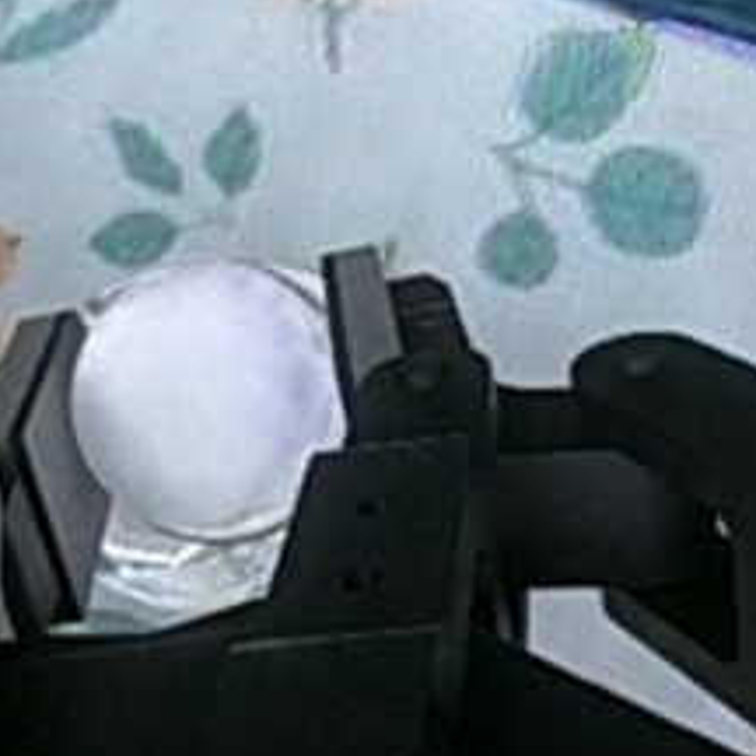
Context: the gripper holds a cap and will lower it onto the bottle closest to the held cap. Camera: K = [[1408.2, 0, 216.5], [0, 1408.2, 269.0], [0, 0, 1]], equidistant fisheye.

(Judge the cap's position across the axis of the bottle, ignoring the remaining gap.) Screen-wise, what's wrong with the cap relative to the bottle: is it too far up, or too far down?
It's too far up on the screen.
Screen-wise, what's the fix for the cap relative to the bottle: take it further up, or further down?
Take it further down on the screen.
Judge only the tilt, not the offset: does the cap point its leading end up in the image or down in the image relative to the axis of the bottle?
down
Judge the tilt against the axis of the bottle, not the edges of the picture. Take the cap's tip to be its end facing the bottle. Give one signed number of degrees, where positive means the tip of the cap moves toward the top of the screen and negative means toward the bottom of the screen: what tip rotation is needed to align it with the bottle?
15
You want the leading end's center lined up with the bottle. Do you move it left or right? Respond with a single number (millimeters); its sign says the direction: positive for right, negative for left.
-12.4
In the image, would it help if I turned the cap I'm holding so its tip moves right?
No
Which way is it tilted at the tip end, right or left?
right
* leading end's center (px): x=223, y=413
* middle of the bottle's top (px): x=152, y=476
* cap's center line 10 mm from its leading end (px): x=208, y=399
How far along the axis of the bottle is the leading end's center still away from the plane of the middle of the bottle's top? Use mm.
Hard to tell when looking along the axis: probably 11 to 31 mm. A look from the side would settle it.
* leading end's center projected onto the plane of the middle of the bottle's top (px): x=243, y=394
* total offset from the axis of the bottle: 16.8 mm
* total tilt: 16 degrees
